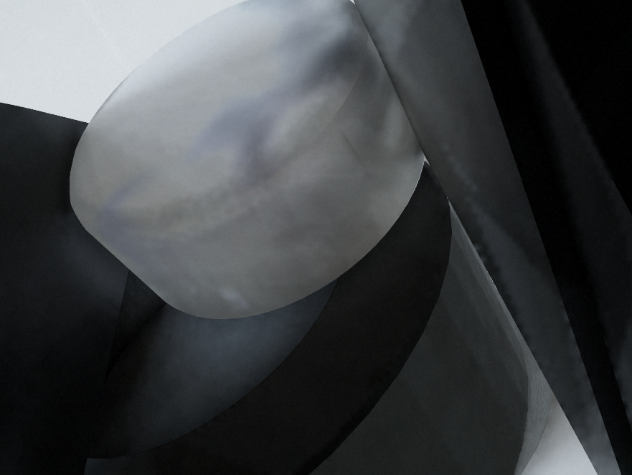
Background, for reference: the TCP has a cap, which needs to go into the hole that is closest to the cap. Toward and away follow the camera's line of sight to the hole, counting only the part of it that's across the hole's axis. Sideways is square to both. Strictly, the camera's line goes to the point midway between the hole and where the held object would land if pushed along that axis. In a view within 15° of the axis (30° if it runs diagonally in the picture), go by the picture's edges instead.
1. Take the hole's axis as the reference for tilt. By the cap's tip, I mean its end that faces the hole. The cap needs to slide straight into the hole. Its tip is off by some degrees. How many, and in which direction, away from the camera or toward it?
9.7 degrees, away from the camera.
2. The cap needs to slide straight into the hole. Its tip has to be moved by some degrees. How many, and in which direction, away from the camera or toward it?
9.7 degrees, toward the camera.
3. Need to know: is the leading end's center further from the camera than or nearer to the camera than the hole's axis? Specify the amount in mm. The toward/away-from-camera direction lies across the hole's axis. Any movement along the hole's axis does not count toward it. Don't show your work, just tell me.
0.4 mm further
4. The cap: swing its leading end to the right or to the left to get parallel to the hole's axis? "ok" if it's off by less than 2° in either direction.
Left
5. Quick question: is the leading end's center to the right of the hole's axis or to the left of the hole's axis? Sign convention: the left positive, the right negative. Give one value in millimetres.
-18.7
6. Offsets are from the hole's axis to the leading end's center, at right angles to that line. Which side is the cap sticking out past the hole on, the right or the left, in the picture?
right
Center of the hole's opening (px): (185, 303)
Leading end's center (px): (276, 188)
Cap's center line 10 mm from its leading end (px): (238, 135)
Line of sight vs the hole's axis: 60.8°
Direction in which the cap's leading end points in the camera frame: [0.48, 0.64, 0.60]
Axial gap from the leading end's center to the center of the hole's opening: 5.6 mm
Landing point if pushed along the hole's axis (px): (296, 219)
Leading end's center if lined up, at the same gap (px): (162, 273)
